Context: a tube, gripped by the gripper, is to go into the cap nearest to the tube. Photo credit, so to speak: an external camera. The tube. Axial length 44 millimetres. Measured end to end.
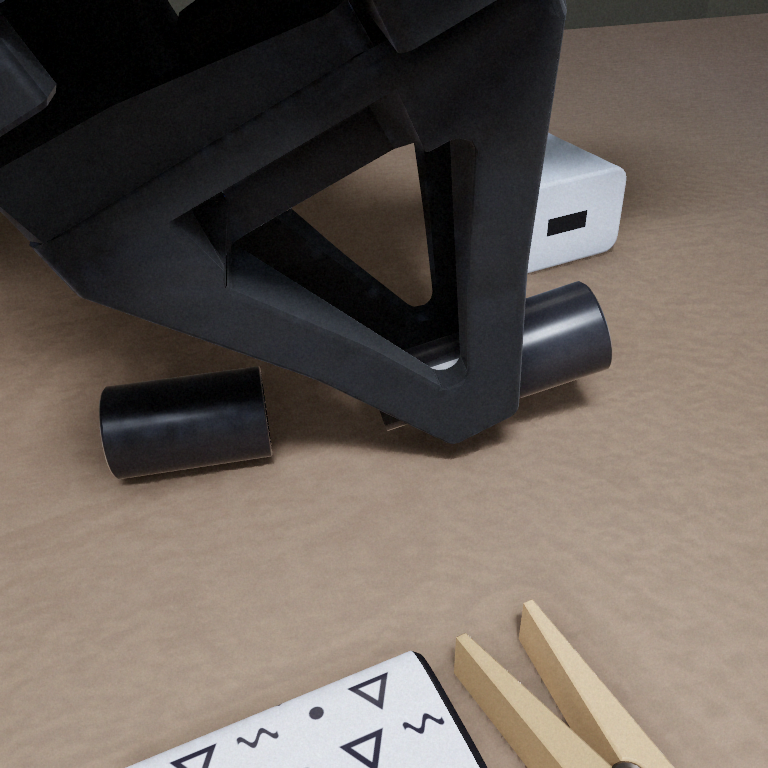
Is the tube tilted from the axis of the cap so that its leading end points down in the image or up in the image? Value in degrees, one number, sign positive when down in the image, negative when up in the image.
10

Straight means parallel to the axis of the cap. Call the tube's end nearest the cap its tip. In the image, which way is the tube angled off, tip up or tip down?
Tip down

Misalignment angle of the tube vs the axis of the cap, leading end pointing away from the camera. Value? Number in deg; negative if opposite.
9

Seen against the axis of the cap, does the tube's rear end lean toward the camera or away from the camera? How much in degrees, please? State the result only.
toward, 9 degrees
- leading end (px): (376, 397)
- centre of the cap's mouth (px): (266, 410)
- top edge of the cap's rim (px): (260, 371)
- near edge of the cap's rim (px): (265, 410)
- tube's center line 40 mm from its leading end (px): (576, 330)
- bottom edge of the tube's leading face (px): (387, 431)
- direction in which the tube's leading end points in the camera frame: [-0.95, 0.32, 0.02]
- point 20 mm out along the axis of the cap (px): (368, 396)
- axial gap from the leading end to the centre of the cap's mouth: 20.9 mm
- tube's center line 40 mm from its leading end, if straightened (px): (575, 368)
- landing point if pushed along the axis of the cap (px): (266, 412)
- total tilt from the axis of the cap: 14 degrees
